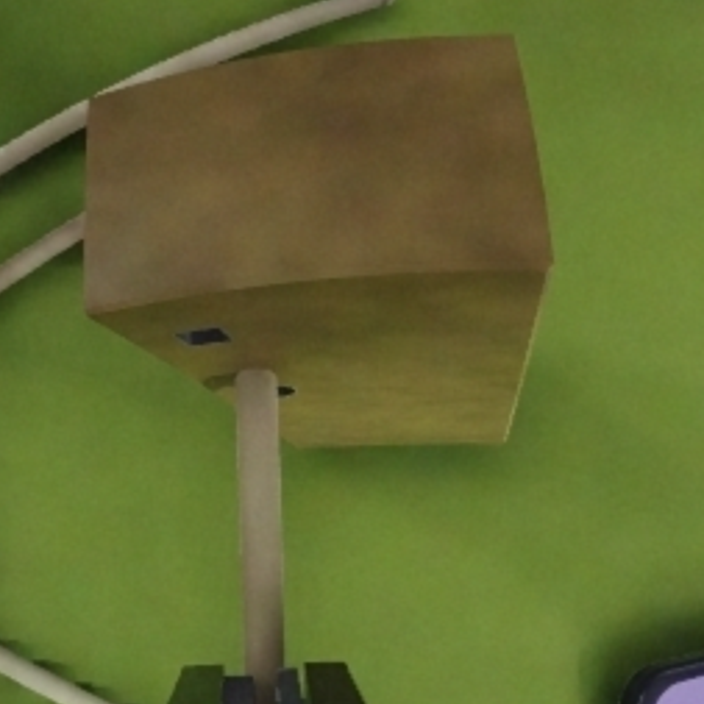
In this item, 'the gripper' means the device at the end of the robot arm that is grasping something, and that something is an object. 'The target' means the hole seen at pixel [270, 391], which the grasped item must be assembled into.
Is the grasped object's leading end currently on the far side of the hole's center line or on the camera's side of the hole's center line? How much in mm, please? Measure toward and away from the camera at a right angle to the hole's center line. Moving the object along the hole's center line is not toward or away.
9.6 mm to the camera's side
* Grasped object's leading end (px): (255, 372)
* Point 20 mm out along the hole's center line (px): (277, 561)
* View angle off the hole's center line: 76°
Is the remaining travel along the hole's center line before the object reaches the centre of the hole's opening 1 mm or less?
Yes
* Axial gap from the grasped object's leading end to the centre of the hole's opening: 0.2 mm
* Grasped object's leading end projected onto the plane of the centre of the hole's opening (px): (255, 370)
